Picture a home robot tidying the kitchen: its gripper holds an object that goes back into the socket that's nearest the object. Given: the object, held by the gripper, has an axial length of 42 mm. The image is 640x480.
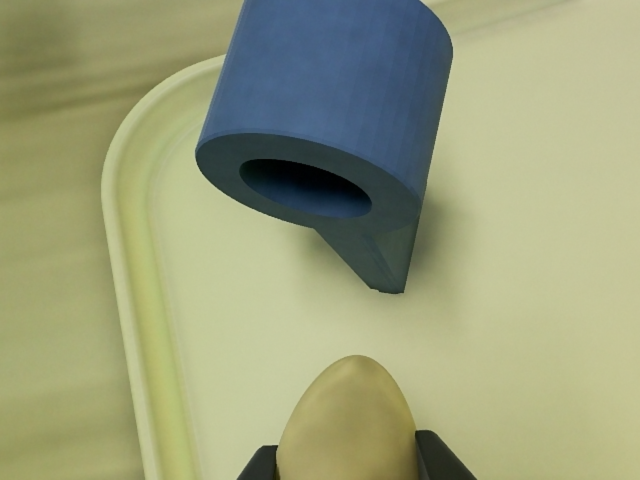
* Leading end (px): [359, 355]
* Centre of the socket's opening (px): [306, 189]
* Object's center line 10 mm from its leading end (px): [354, 420]
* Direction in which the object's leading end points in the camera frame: [0.10, -0.91, 0.40]
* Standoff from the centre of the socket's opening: 27.8 mm
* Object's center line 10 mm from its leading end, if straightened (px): [345, 419]
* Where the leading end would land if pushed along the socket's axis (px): [395, 196]

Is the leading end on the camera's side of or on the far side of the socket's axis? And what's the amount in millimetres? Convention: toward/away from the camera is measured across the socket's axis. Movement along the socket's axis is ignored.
6.7 mm to the camera's side

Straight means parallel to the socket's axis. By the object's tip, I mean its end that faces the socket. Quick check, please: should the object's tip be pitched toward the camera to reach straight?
Yes

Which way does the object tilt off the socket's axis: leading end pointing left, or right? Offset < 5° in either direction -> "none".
Left

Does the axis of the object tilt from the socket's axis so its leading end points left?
Yes
